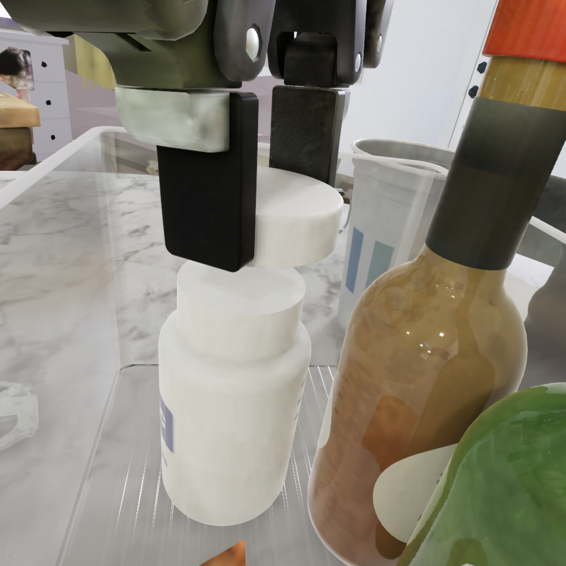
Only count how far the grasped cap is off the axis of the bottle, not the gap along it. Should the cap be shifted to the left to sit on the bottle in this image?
Yes
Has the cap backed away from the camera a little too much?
No
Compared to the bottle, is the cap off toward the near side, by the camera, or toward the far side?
Toward the near side, 1.6 mm.
